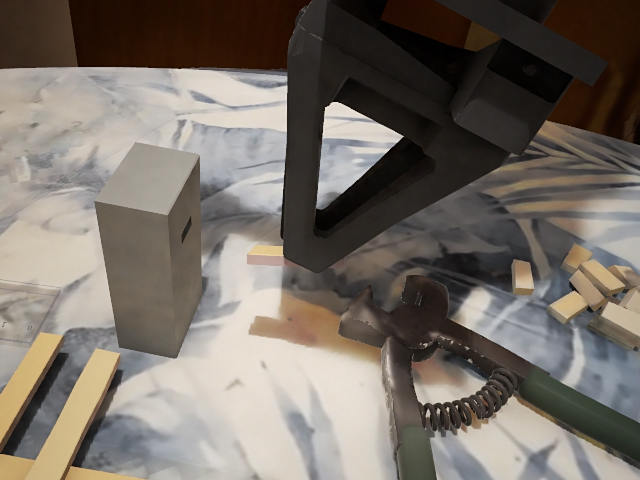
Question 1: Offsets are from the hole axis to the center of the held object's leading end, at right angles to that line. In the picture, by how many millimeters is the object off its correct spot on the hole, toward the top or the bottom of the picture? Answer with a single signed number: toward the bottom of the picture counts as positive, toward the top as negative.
+4.3 mm

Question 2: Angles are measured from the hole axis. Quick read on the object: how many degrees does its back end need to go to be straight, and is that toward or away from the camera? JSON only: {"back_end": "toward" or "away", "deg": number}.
{"back_end": "away", "deg": 4.3}

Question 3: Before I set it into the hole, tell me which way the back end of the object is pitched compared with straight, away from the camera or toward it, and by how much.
Toward the camera by 4.3°

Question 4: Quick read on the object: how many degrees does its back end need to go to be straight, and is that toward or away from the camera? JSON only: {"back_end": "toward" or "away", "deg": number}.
{"back_end": "away", "deg": 4.3}

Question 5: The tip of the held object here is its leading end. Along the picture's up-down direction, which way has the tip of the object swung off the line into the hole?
Downward

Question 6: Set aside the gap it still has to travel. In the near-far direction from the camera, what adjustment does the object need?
Move it nearer the camera.

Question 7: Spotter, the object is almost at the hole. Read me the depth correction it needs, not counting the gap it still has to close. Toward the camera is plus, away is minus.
+4.8 mm

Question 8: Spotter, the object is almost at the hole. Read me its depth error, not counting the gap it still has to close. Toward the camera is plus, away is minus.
-4.8 mm
